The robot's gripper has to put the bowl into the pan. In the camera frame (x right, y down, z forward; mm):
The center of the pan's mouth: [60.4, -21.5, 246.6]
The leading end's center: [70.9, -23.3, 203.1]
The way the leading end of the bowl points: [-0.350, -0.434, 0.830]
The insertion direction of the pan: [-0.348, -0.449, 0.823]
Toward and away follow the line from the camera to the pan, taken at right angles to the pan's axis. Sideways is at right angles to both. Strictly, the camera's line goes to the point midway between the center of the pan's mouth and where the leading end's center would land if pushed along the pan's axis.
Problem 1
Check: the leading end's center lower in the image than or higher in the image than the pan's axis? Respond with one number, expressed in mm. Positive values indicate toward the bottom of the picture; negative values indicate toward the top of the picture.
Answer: -17.0
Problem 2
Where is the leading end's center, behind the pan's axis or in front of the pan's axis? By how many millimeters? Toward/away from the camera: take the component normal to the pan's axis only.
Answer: in front, 14.9 mm
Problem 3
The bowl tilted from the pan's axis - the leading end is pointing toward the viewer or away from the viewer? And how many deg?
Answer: 0°
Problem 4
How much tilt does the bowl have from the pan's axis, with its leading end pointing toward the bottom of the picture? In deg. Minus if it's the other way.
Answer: 1
